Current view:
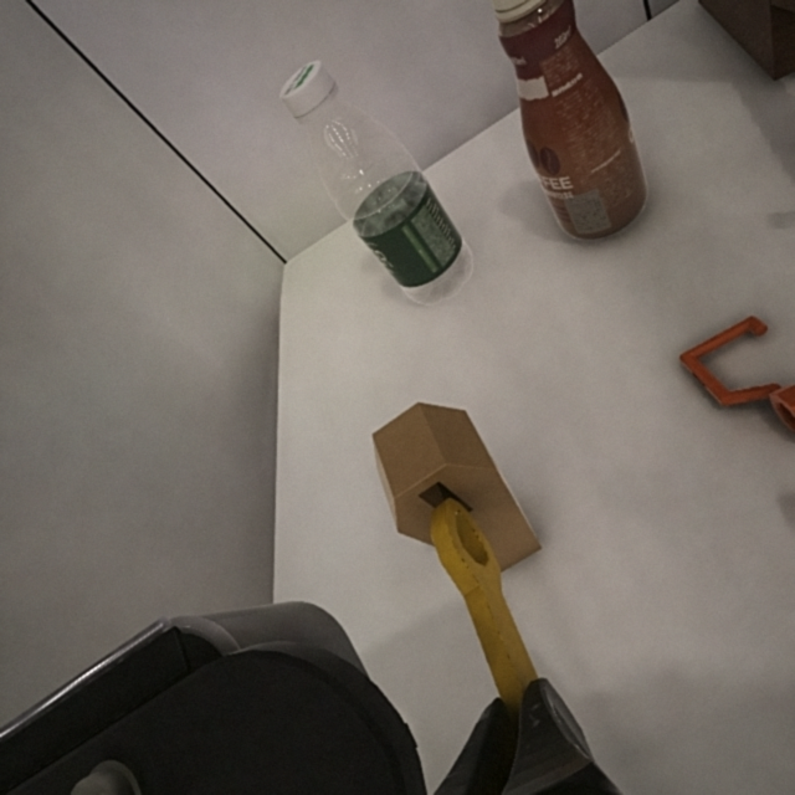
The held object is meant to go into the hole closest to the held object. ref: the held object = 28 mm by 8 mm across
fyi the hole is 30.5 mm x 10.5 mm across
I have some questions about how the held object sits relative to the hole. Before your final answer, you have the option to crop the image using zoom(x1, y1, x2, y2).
zoom(330, 460, 590, 720)
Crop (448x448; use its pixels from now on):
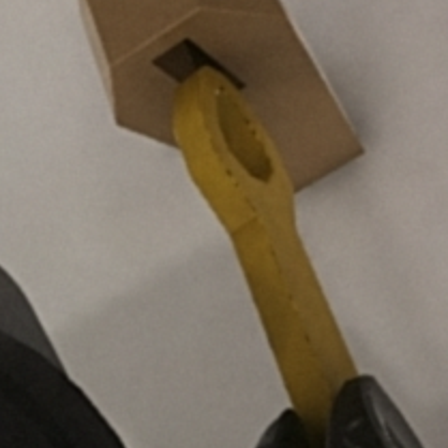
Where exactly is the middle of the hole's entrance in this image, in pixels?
[200, 74]
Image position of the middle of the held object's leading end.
[201, 77]
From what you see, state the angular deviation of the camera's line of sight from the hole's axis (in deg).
57
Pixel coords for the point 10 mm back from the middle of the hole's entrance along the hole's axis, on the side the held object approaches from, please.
[215, 108]
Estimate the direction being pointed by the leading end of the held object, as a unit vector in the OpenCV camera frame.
[-0.24, -0.64, 0.73]
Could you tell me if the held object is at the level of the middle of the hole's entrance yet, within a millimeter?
yes
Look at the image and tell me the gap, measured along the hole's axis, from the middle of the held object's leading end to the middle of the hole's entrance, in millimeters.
0.8
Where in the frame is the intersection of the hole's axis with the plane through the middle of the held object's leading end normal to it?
[201, 76]
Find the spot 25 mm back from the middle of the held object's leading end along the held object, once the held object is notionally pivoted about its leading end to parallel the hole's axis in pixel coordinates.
[239, 168]
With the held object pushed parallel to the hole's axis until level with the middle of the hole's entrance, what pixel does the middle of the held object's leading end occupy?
[200, 74]
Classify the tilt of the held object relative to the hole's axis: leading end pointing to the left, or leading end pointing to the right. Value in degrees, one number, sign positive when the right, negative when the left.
1
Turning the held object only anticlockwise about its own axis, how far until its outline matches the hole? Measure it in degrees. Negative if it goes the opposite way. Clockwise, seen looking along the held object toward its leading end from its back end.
-10
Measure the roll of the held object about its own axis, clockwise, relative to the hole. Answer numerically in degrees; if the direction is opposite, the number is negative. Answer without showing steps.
-10
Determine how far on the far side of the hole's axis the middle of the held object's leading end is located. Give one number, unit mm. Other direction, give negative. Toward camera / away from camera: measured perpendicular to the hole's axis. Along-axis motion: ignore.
0.2
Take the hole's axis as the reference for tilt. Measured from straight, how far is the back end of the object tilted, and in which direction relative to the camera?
3°, toward the camera
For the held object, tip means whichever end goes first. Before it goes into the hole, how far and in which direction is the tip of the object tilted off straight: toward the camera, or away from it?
3° away from the camera
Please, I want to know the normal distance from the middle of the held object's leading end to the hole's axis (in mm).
0.3
